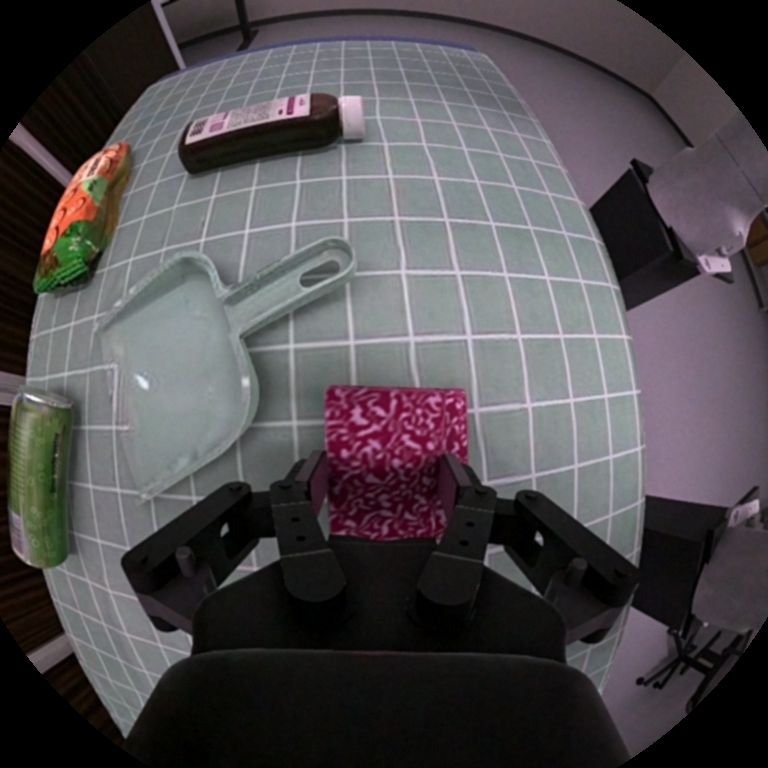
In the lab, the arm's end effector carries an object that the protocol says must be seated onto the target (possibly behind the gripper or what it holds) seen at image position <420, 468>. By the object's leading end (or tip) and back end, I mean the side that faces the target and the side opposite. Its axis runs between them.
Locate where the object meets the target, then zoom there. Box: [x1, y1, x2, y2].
[220, 300, 550, 630]
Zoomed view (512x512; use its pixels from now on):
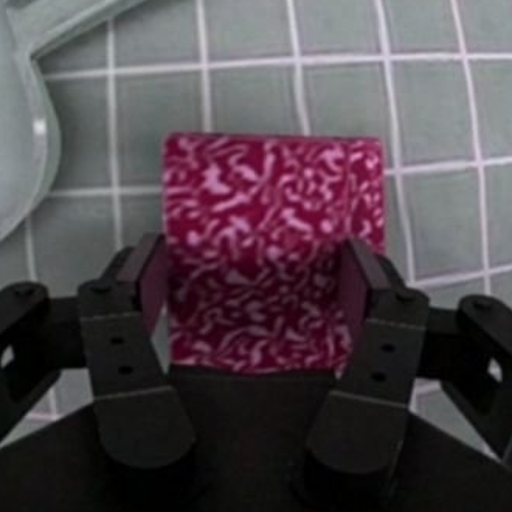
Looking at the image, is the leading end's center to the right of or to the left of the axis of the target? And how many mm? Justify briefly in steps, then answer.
Leading end at [254, 269], target at [311, 262]
Gap along the axis ≈ 17.9 mm
Pushed straight on, it lands at [250, 262]
Its miss has a component of 61.1 px to the left
Scale that way ≈ 2.74 px/mm
Offset = 61.1 / 2.74 = 22.3 mm
=> 22.3 mm left
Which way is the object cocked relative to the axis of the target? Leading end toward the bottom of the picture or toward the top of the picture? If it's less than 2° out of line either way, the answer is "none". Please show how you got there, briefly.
Leading end at [254, 269]
10 mm back along its center line: [253, 283]
If it were straight, that would be at [256, 274]
The difference has a component of 9.0 px toward the bottom of the picture
At about 3.21 px/mm, that's 9.0 / 3.21 = 2.8 mm
Its back end leans asin(2.8 / 10) = 16° that way, so its leading end points toward the top of the picture
=> up
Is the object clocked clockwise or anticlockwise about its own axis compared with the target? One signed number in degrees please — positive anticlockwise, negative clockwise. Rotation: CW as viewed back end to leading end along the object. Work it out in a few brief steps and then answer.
Across its leading end, its midline runs from [166, 265] to [341, 270]
Matched to the target, that would run from [166, 267] to [341, 268]
So it's rolled about 1° clockwise
=> -1
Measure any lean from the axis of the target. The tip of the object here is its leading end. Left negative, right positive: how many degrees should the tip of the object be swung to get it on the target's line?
-4°
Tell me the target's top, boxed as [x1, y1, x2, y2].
[232, 141, 383, 378]
